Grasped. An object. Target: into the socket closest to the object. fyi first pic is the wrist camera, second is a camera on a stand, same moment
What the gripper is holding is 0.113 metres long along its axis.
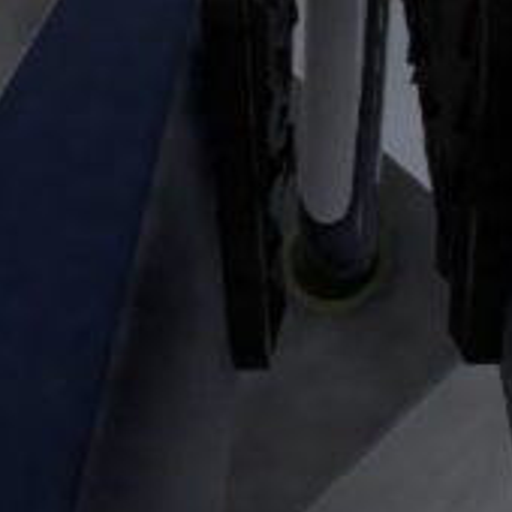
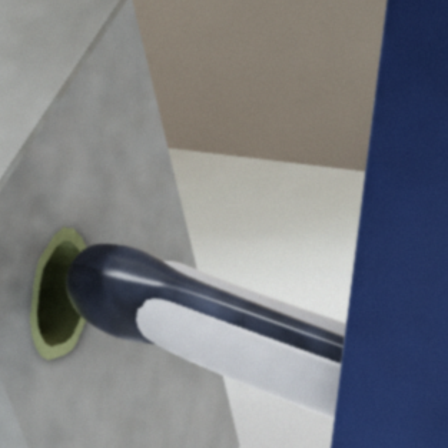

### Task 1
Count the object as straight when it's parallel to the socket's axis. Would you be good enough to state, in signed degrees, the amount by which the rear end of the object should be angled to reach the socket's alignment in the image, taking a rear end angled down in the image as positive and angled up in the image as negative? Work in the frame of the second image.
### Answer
-7°

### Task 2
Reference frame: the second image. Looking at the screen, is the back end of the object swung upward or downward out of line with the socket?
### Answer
downward

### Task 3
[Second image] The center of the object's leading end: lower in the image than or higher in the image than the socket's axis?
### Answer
higher

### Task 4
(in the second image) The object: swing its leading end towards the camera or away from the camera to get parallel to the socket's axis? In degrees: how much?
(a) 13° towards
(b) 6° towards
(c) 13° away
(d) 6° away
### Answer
a

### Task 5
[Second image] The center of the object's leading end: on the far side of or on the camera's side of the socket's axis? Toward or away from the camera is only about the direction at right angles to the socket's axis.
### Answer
camera's side
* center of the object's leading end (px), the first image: [339, 251]
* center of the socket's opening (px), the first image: [334, 255]
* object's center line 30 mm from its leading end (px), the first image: [341, 51]
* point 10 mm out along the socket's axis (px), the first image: [313, 202]
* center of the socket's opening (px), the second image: [62, 294]
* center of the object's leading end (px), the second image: [86, 279]
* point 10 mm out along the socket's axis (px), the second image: [141, 306]
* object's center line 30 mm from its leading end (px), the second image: [307, 351]
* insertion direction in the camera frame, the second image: [-0.94, -0.09, 0.32]
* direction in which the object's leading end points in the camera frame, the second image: [-0.82, -0.17, 0.54]
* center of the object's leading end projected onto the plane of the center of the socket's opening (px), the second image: [57, 275]
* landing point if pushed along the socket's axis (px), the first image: [347, 271]

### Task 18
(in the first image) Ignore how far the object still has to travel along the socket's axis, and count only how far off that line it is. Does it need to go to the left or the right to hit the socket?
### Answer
left
